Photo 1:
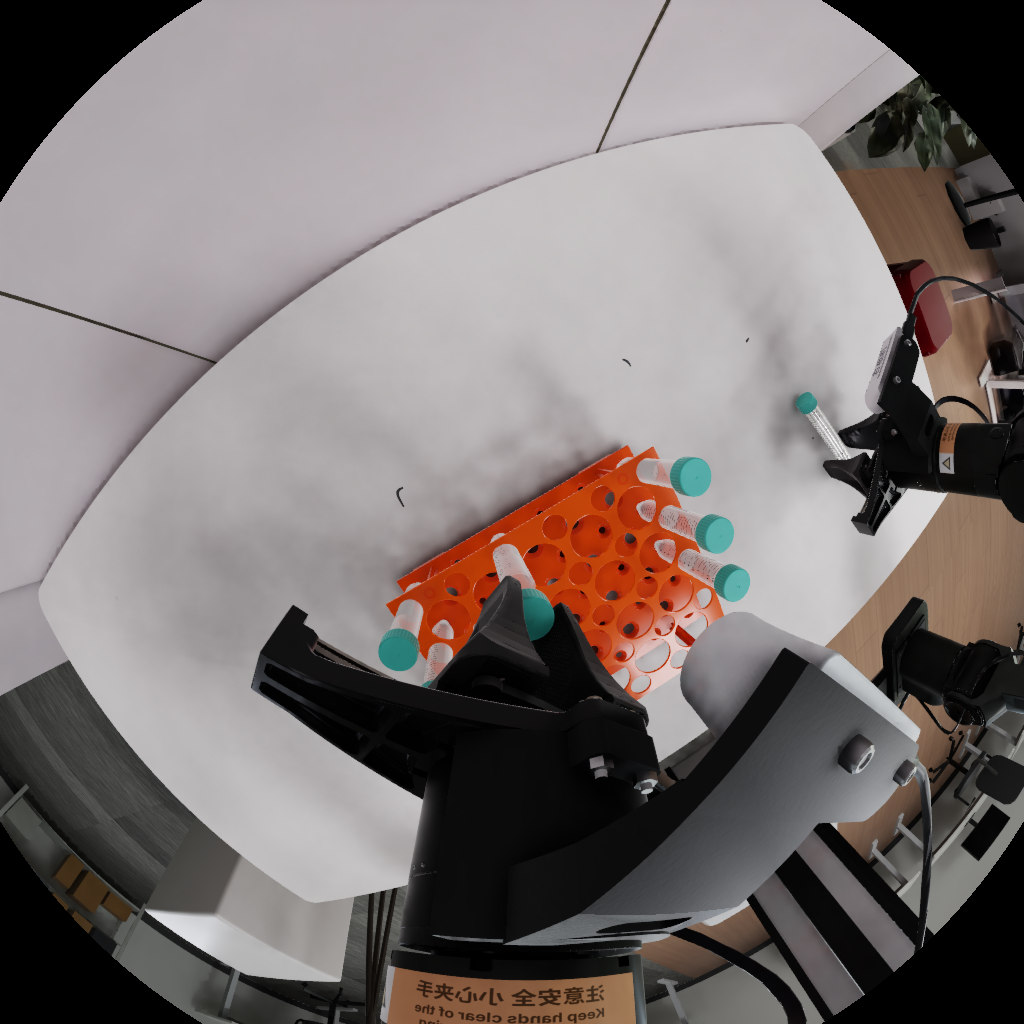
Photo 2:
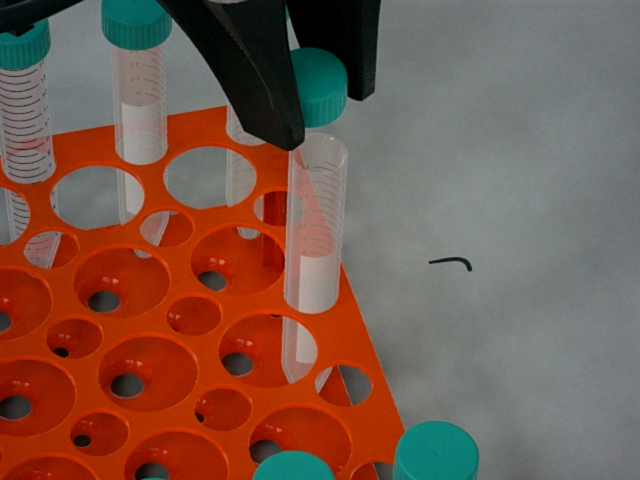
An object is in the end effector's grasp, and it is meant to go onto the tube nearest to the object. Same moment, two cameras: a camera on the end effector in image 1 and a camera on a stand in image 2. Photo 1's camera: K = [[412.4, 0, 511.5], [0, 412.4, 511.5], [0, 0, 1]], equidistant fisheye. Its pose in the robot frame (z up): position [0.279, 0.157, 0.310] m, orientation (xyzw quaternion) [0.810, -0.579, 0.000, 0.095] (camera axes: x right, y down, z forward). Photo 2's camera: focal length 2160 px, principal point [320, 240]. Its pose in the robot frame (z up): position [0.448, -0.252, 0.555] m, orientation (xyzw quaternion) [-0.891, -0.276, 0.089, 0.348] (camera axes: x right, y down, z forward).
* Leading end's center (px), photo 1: [527, 610]
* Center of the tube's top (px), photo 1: [518, 587]
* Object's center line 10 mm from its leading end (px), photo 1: [530, 619]
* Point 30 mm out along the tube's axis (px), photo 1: [527, 610]
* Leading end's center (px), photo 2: [307, 100]
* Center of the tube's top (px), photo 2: [318, 153]
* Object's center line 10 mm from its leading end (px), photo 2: [308, 74]
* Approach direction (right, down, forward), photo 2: [-0.03, 0.67, 0.74]
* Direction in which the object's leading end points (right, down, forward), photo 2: [-0.03, 0.66, 0.76]
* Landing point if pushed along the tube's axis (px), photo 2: [305, 153]
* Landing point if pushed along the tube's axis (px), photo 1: [520, 594]
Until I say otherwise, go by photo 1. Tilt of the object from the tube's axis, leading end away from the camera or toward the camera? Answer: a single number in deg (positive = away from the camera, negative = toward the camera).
-0.4
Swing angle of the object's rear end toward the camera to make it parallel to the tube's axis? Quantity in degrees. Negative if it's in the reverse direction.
+0.4
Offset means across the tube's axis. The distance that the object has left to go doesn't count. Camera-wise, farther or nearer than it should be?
Farther
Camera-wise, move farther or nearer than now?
Nearer
